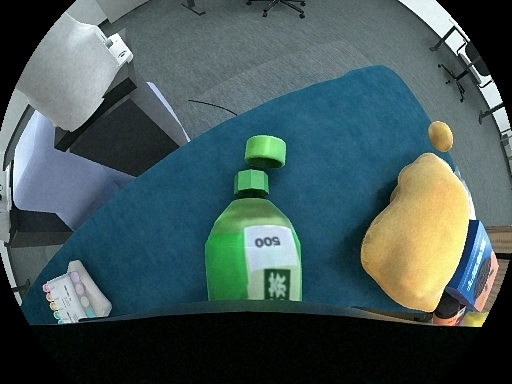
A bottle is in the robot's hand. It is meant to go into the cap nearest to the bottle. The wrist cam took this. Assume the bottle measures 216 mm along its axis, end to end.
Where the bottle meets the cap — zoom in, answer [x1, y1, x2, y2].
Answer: [200, 120, 360, 280]
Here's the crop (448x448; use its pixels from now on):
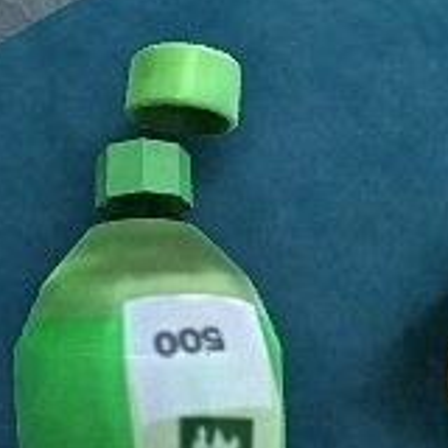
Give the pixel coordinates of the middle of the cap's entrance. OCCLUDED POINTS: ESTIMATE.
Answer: [180, 120]
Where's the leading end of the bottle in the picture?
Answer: [143, 157]
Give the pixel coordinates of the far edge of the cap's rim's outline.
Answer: [177, 133]
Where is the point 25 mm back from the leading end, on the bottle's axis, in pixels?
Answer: [144, 246]
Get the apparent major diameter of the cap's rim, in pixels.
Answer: 100
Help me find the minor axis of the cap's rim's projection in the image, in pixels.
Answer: 29
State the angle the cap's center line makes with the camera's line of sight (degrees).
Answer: 73
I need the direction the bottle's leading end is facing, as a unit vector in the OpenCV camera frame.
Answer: [-0.02, -0.95, 0.30]
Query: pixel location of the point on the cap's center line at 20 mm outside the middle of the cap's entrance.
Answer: [173, 193]
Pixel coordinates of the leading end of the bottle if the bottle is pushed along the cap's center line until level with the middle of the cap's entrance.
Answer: [147, 122]
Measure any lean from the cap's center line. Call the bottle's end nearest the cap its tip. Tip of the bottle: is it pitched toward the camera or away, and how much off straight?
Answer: Away, 10°
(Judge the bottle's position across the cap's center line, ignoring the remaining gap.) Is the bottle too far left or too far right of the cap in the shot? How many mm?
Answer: Left, 9 mm
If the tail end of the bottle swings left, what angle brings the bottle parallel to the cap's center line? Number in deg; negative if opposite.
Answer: 7
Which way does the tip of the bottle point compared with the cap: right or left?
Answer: Left
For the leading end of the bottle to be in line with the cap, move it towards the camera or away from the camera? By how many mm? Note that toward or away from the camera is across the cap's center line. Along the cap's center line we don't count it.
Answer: Unclear from this view: somewhere between 10 mm towards and 2 mm away. A closer look or another angle would help.
